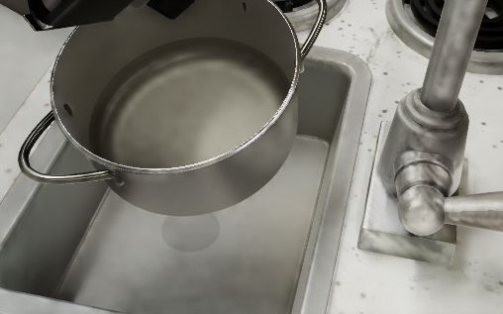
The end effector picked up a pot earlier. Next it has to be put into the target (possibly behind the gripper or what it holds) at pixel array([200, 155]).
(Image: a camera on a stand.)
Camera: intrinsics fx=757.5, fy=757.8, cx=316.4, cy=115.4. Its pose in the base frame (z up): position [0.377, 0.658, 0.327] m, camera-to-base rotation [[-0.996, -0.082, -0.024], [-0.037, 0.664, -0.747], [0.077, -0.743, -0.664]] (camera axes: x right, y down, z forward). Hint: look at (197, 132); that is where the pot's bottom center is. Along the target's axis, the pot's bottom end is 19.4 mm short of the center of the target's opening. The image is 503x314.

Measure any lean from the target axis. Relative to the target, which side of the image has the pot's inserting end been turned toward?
Right
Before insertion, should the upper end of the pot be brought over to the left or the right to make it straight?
right
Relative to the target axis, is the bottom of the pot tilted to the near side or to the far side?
far side
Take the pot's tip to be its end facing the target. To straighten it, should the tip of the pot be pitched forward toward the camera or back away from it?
The tip should be pitched forward toward the camera.
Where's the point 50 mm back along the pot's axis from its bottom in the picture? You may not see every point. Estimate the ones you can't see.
(179, 78)
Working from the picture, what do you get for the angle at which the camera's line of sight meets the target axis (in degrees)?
45°
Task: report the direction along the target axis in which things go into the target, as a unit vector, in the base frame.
[0.00, 0.00, -1.00]
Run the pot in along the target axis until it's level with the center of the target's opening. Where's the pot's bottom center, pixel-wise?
(198, 156)
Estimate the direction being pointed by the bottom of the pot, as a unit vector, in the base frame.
[-0.13, -0.23, -0.97]
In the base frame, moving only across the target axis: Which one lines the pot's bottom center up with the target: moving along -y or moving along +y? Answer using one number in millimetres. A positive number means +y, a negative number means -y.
-0.7
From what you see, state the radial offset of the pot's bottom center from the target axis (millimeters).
0.9 mm
